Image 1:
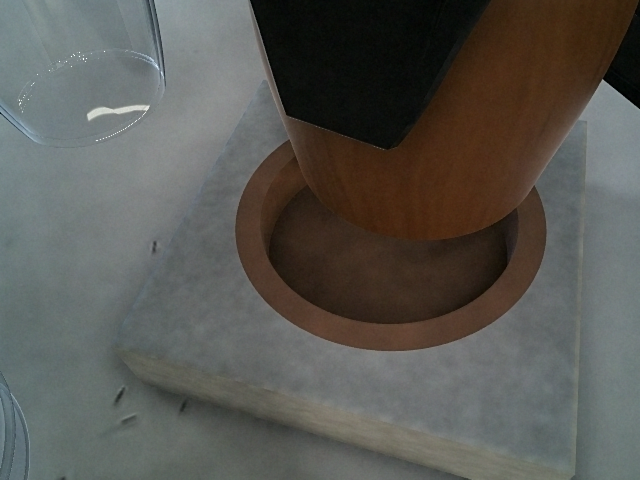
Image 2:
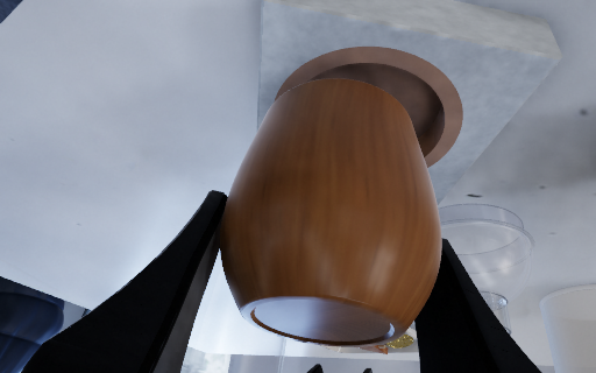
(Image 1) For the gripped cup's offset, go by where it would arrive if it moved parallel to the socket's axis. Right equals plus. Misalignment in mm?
7.4 mm

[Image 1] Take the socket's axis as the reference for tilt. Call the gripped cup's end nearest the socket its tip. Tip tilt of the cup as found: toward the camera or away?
As found, the tip is tilted 2° away from the camera.

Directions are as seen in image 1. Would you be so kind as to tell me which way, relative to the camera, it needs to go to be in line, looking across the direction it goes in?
Toward the camera

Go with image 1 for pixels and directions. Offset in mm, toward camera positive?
-11.5 mm

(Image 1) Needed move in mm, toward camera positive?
11.5 mm
